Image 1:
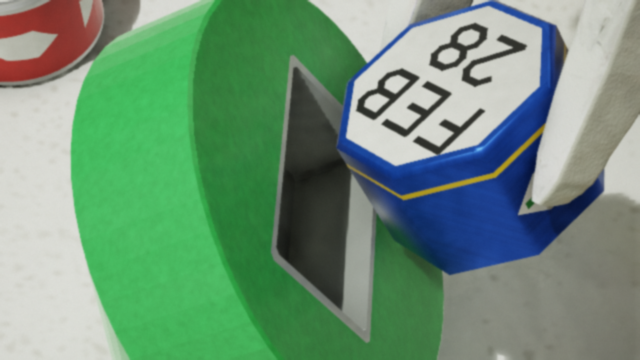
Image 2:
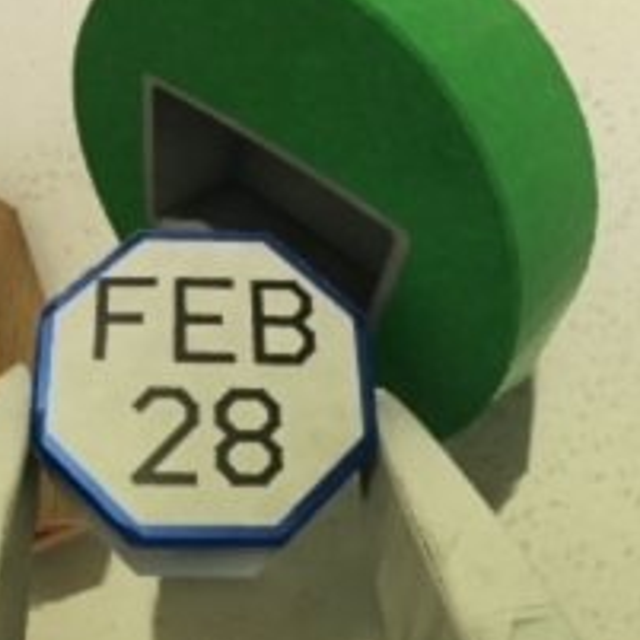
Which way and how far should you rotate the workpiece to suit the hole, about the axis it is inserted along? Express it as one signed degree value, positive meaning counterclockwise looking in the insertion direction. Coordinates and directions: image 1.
+7°
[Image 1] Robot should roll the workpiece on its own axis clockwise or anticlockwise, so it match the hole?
anticlockwise
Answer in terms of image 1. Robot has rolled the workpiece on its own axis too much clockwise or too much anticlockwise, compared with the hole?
clockwise
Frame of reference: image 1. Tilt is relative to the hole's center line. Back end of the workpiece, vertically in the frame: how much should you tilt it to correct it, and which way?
5°, up
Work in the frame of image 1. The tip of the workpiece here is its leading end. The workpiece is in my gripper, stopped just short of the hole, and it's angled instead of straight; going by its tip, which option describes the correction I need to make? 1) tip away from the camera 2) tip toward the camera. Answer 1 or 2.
1
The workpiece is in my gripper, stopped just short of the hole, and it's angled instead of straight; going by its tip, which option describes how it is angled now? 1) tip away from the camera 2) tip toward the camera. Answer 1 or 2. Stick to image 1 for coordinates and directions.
2
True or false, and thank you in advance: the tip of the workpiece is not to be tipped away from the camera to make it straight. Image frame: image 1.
False
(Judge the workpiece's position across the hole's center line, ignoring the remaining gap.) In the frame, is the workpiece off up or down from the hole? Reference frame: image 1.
up
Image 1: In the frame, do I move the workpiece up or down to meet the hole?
down
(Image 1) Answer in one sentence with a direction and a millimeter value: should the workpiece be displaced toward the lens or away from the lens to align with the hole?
It should be displaced 19.3 mm toward the lens.
